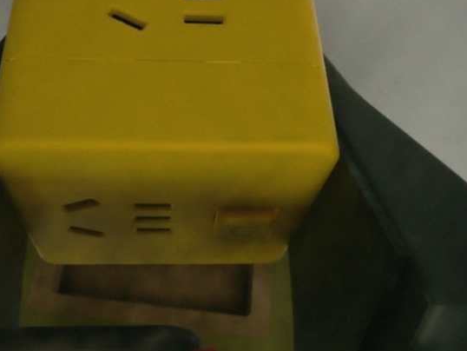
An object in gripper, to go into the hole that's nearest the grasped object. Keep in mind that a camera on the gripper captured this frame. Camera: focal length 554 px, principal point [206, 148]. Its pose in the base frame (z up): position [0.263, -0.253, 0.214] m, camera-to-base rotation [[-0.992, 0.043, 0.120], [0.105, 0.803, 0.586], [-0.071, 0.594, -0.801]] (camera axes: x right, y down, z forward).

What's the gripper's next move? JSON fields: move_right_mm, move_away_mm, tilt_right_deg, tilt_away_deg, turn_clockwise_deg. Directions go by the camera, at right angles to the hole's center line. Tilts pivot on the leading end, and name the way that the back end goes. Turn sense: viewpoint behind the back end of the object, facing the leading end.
{"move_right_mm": 0.1, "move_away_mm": 0.3, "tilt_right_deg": 0, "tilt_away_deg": 0, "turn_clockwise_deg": 7}
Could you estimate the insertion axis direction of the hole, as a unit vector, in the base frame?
[0.20, 0.90, -0.39]
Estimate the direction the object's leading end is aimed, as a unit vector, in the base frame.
[0.20, 0.90, -0.39]
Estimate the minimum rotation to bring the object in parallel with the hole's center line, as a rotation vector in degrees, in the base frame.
[0, 0, 0]
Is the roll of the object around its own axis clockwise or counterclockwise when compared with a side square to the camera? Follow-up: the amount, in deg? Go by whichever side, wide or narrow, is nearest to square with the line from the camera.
Counterclockwise, 0.5°
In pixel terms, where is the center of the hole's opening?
[164, 213]
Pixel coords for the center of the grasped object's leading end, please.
[164, 164]
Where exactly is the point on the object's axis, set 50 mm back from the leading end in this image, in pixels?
[166, 46]
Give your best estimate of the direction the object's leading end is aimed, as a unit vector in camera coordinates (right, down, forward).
[-0.08, 0.50, 0.86]
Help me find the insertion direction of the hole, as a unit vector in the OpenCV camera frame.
[-0.07, 0.50, 0.86]
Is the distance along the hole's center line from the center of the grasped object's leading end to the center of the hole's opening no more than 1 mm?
No
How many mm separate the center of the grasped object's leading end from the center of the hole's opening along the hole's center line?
35.8 mm
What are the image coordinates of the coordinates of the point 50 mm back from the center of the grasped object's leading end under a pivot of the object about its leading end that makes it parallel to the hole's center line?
[166, 46]
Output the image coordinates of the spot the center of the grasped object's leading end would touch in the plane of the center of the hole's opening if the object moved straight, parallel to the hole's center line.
[163, 214]
